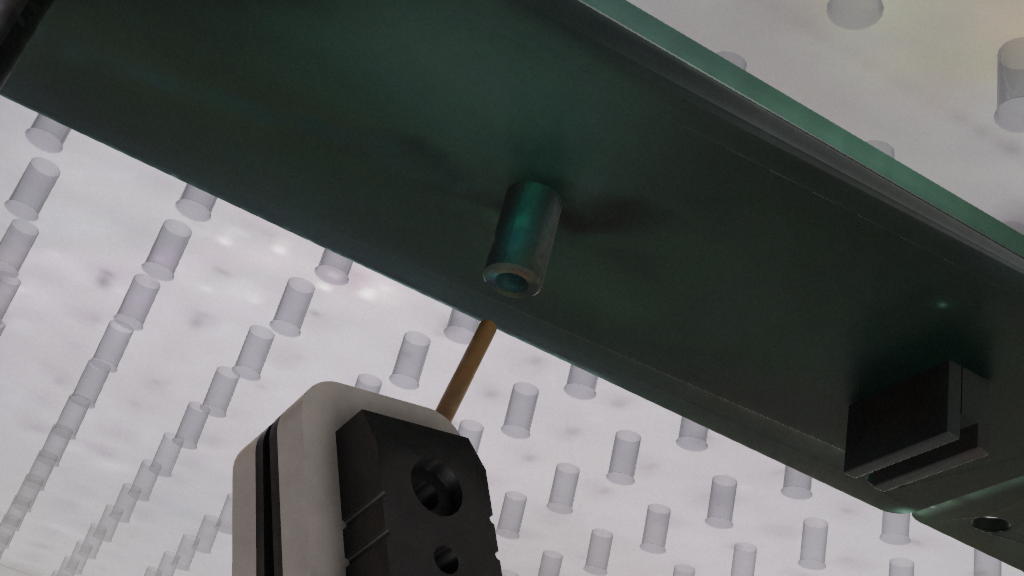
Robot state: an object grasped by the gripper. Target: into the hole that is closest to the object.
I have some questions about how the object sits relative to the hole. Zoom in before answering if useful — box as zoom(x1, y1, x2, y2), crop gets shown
zoom(370, 260, 650, 540)
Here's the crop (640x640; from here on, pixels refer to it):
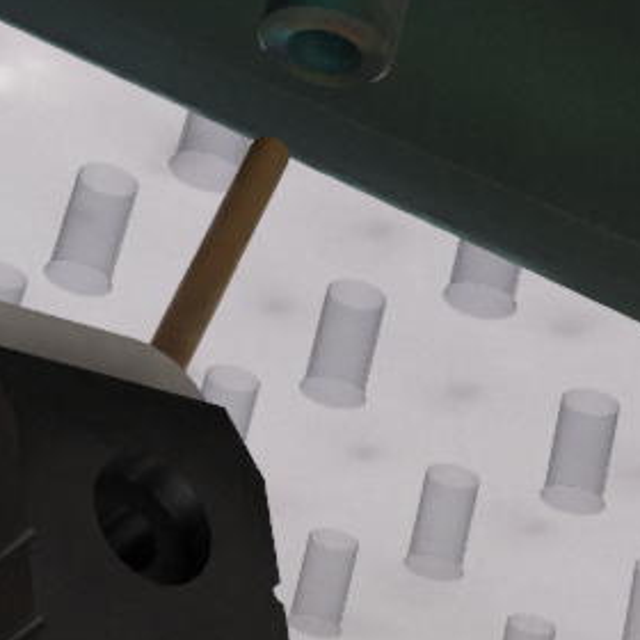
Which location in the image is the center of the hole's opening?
(323, 52)
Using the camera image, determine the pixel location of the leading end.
(271, 150)
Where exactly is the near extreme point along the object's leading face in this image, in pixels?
(276, 135)
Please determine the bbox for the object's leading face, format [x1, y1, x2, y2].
[251, 133, 290, 167]
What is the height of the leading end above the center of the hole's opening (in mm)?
1.6 mm
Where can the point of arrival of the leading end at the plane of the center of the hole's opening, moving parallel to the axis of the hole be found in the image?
(277, 128)
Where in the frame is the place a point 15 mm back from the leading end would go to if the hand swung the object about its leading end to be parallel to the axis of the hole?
(211, 369)
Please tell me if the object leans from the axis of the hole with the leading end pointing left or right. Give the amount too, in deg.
right, 7°
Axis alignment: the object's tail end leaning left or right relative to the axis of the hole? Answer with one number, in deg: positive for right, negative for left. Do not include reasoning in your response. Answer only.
-7
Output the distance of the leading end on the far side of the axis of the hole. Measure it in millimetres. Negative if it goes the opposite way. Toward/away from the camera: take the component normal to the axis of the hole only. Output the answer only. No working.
9.8
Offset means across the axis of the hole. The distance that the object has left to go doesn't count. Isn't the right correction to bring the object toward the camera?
Yes
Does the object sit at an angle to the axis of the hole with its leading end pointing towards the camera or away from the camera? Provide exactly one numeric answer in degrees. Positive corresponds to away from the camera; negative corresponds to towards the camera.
21
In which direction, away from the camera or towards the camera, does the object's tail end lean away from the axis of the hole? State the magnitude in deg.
towards, 21°
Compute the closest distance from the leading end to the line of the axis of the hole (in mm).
9.9 mm
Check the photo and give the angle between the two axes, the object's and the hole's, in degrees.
22°
